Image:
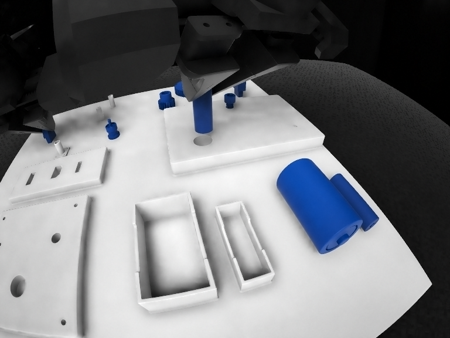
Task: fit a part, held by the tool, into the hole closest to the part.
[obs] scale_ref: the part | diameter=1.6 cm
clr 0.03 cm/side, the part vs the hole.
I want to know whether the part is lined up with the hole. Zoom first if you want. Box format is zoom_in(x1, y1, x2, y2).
zoom_in(160, 80, 260, 180)
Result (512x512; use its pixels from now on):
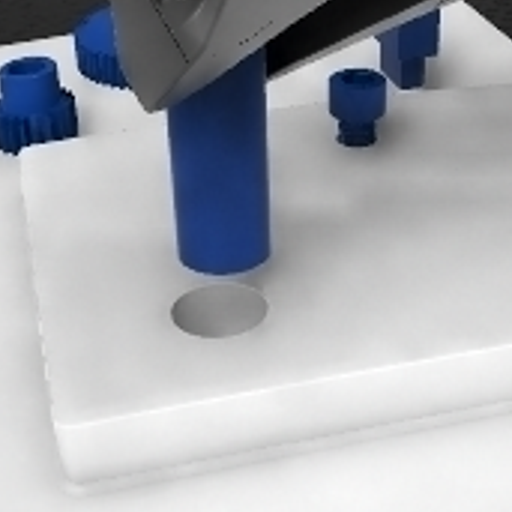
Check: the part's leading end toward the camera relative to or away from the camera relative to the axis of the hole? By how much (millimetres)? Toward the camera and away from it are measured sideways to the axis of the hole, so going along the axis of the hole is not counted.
1 mm away
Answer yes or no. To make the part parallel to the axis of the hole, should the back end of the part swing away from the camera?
No
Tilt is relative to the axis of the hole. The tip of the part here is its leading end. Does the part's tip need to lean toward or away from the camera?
It needs to lean away from the camera.
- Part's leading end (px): (224, 254)
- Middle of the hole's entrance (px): (219, 308)
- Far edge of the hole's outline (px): (217, 282)
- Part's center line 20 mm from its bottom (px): (218, 145)
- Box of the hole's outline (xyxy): [171, 282, 266, 336]
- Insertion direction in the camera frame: [0.00, 0.75, 0.67]
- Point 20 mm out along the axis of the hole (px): (211, 208)
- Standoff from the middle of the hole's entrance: 10 mm
